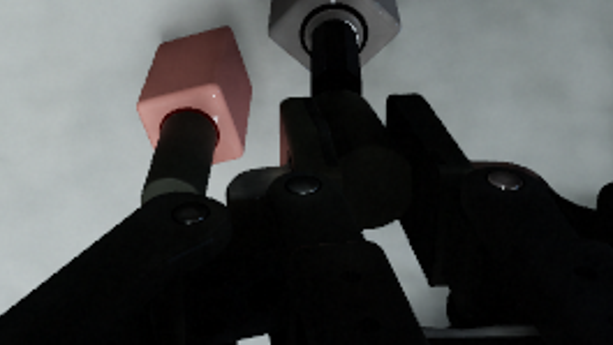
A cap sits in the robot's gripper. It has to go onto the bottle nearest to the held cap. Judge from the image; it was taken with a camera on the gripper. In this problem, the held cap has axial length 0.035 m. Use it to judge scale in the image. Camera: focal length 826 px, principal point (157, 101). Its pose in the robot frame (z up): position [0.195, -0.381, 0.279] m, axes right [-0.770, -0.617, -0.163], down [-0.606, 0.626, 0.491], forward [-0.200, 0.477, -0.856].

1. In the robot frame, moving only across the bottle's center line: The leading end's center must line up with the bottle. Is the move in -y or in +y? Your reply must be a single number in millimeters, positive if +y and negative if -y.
0
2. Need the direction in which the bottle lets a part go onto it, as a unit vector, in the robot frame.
[0.00, 0.00, -1.00]
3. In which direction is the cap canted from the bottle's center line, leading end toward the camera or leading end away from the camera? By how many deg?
11° away
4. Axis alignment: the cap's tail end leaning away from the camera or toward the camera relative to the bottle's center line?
Toward
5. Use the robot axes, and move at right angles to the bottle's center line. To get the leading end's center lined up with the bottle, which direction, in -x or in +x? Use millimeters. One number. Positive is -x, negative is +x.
0
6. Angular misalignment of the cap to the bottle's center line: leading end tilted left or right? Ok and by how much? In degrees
9° left
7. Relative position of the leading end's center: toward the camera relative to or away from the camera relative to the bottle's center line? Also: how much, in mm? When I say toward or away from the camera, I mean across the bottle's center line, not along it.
0 mm
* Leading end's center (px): (337, 125)
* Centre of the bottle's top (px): (336, 91)
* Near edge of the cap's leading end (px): (334, 89)
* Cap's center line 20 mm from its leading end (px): (354, 158)
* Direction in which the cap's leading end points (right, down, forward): [0.04, -0.30, 0.95]
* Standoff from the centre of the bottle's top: 16 mm
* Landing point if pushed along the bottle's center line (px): (335, 91)
